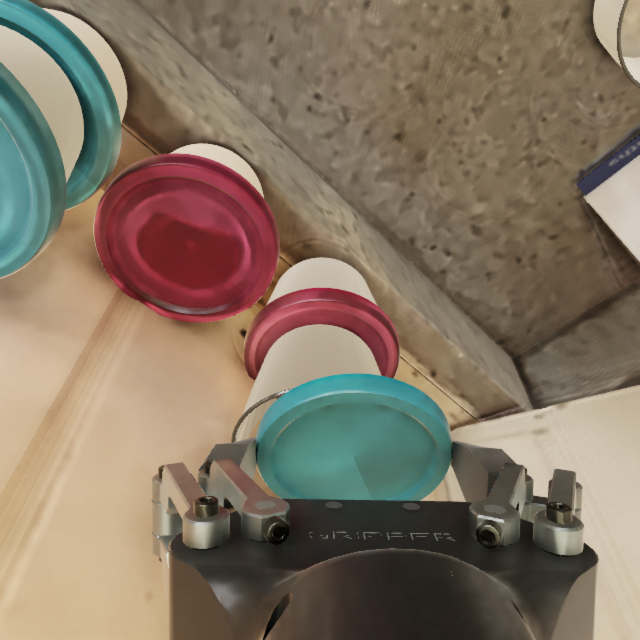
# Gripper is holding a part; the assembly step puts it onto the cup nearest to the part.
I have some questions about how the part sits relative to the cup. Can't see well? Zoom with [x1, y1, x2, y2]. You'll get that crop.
[120, 170, 510, 560]
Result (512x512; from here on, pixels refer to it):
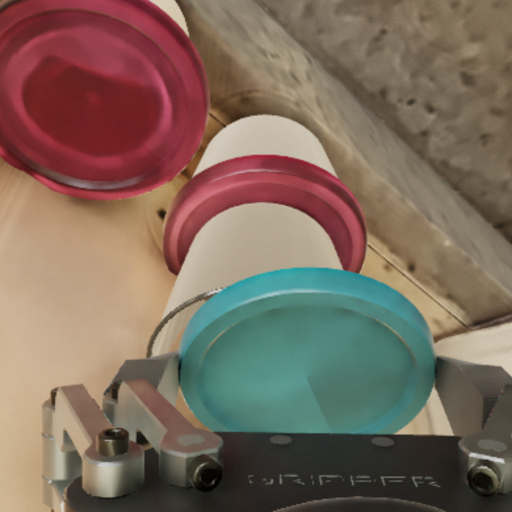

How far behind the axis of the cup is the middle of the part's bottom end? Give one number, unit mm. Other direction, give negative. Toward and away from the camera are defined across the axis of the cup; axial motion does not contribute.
-7.7

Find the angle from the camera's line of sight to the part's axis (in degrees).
50

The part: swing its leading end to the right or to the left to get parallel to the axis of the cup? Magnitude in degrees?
0°

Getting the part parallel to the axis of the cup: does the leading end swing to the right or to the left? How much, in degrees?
0°

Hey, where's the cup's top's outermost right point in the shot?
[377, 367]

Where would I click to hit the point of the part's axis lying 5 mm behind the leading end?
[306, 373]

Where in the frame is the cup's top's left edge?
[145, 371]

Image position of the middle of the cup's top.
[261, 369]

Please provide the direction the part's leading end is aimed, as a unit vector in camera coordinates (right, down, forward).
[0.01, -0.59, 0.81]

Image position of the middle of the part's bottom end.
[305, 361]

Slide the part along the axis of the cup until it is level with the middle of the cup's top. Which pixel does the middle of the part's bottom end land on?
[305, 353]
